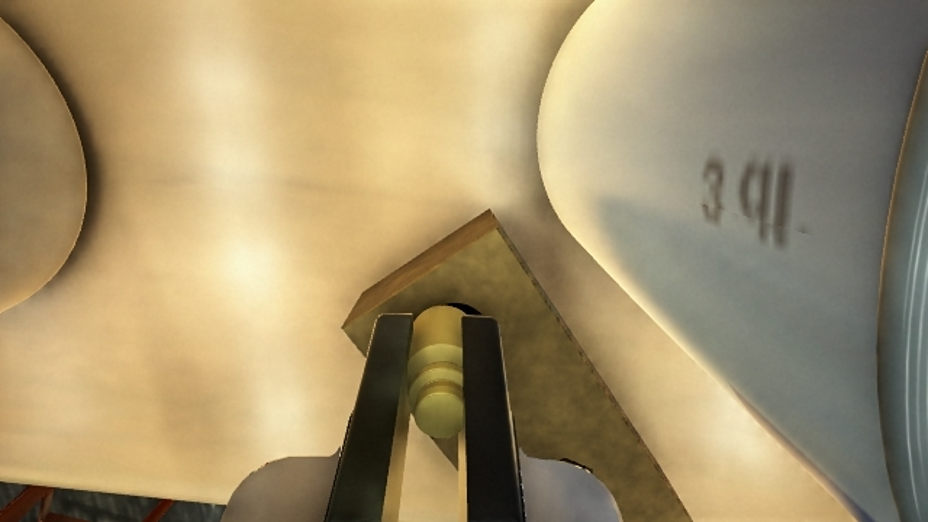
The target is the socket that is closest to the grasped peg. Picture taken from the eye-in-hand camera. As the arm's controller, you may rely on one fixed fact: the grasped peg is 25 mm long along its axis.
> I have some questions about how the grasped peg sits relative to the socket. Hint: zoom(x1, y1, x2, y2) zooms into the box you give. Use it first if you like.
zoom(310, 240, 510, 440)
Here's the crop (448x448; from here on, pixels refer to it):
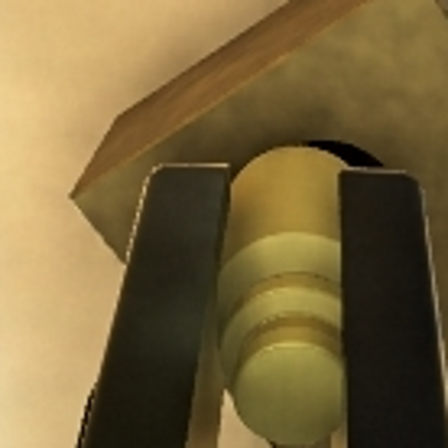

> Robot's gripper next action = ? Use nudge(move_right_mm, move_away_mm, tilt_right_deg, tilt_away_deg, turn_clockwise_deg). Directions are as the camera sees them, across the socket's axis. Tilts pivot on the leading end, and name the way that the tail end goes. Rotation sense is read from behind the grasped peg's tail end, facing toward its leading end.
nudge(2.5, 2.2, -1, -3, 0)
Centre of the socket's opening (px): (325,217)
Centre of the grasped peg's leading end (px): (298,209)
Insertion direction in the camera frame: [-0.01, -0.28, 0.96]
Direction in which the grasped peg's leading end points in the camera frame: [-0.02, -0.33, 0.95]

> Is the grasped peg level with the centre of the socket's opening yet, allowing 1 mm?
No
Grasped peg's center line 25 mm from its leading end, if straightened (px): (285,373)
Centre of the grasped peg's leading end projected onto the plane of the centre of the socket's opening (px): (299,194)
